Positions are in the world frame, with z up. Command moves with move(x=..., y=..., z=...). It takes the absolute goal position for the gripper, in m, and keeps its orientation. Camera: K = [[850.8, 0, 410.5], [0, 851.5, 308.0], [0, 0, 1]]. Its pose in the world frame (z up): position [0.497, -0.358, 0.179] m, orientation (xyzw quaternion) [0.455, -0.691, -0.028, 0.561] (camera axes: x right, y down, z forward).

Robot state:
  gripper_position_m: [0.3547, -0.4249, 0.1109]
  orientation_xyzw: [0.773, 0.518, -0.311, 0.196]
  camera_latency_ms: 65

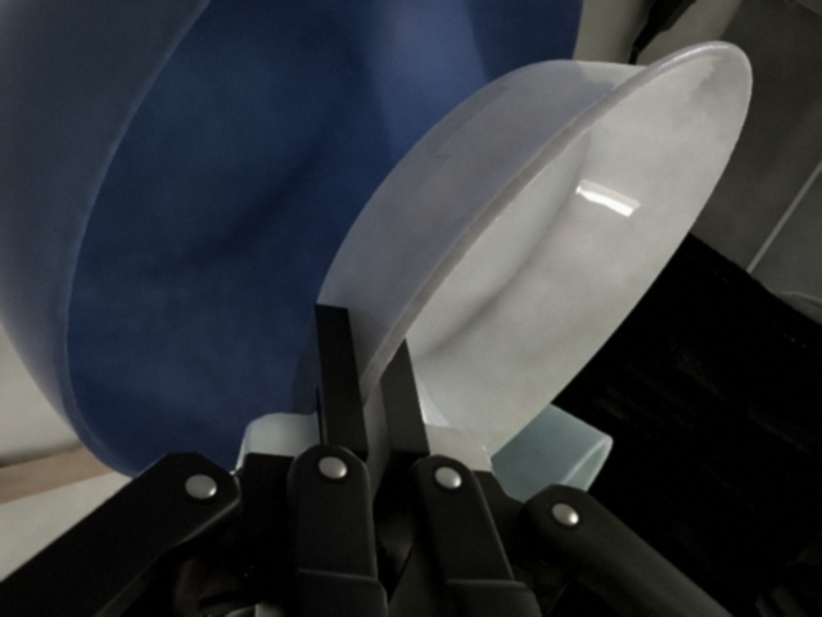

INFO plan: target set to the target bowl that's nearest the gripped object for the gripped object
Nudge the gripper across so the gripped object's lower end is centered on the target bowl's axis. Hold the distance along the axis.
move(x=0.3604, y=-0.4133, z=0.1109)
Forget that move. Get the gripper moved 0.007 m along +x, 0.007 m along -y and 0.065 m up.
move(x=0.3617, y=-0.4319, z=0.1759)
